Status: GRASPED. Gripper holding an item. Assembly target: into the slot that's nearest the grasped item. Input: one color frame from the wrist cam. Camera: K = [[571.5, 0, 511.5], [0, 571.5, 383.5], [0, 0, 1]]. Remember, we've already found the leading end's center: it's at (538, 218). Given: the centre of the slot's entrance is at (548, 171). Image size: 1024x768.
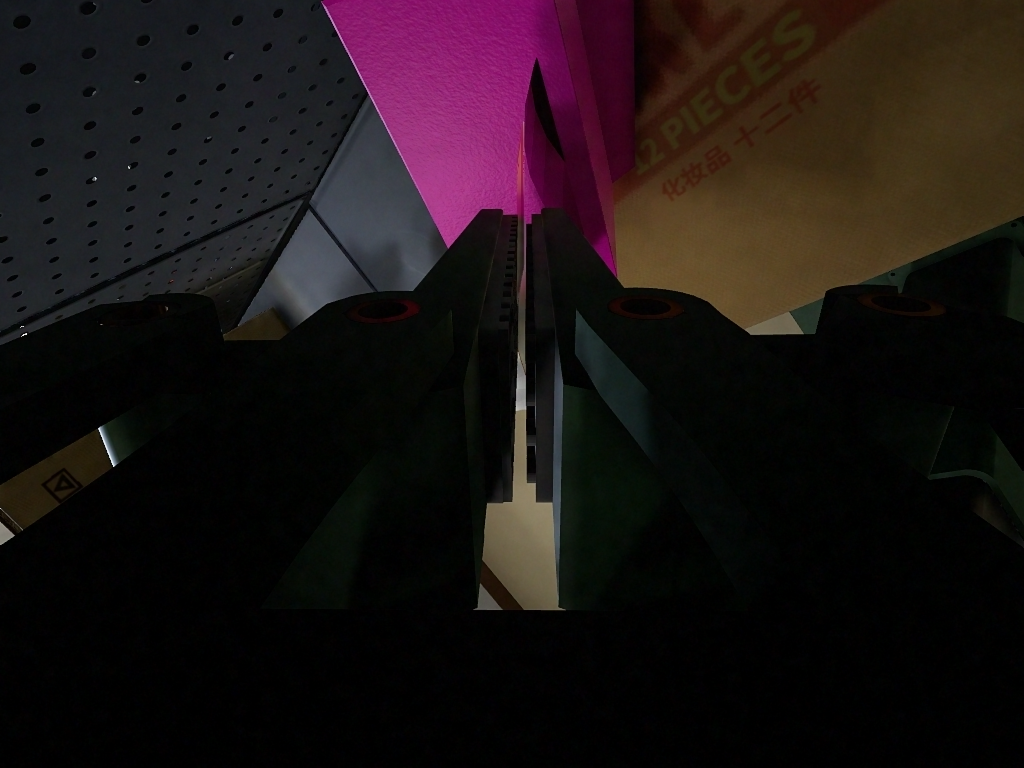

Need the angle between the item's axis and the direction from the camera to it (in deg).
34.5°
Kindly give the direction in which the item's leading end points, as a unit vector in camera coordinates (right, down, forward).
[0.01, -0.77, 0.63]
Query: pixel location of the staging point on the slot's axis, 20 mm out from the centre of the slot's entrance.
(545, 223)
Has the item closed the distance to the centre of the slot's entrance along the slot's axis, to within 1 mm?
No
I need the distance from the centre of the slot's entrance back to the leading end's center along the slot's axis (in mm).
6.1 mm
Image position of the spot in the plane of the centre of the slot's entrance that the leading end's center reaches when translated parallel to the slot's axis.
(539, 203)
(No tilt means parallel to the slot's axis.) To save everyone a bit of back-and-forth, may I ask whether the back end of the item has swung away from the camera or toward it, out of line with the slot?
Toward
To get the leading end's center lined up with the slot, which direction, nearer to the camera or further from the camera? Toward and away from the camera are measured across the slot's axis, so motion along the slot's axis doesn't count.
Nearer
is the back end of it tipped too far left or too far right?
right
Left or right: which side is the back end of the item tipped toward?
Right
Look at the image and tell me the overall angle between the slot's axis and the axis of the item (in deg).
4.8°
